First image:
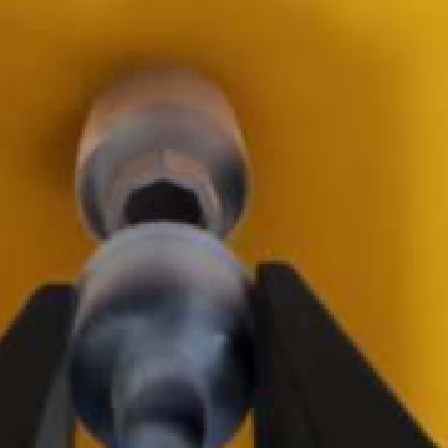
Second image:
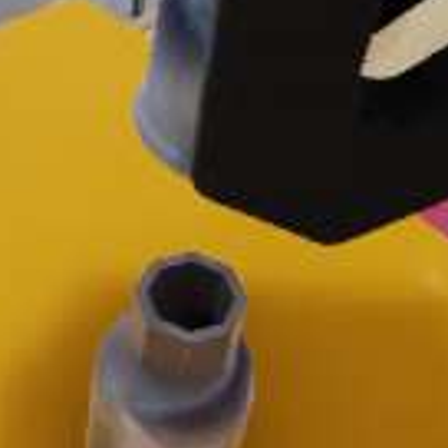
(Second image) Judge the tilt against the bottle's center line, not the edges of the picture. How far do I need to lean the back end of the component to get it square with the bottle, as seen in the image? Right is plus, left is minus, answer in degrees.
-5°
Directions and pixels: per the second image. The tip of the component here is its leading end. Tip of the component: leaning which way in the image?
Left
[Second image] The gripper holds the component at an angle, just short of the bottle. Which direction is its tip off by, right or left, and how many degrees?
Left, 5 degrees
